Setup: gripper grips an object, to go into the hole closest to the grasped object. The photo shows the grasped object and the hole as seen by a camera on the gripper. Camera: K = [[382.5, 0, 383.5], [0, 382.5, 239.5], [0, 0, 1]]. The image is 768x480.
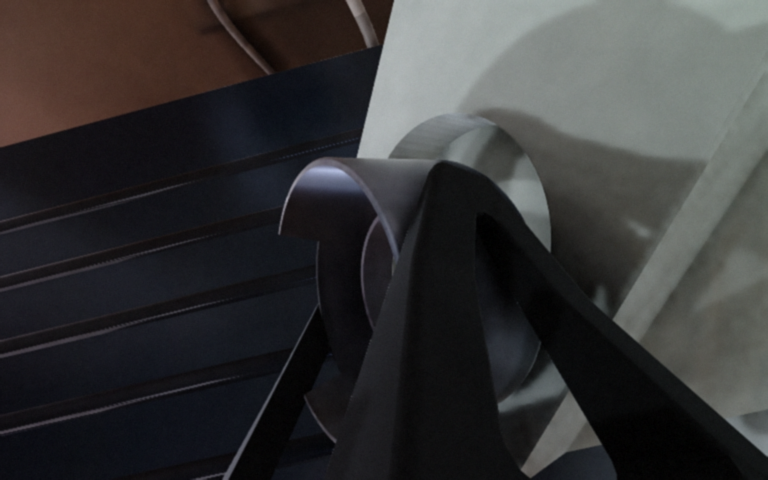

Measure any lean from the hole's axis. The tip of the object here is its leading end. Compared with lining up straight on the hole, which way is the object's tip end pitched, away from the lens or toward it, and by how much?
Toward the lens, 3°
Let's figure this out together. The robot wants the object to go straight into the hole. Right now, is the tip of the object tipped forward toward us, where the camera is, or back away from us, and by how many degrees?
Forward toward us, 3 degrees.
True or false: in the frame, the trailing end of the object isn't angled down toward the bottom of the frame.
False
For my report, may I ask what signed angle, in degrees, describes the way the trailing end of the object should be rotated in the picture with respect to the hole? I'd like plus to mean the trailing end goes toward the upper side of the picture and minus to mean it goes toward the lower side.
+2°
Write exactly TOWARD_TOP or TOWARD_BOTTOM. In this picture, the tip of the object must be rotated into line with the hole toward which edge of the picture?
TOWARD_BOTTOM
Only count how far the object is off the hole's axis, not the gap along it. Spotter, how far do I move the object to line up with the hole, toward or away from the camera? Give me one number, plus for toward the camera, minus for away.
-2 mm
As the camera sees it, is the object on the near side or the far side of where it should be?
the near side
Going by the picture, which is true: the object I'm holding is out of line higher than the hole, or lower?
lower
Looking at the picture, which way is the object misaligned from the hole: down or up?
Down
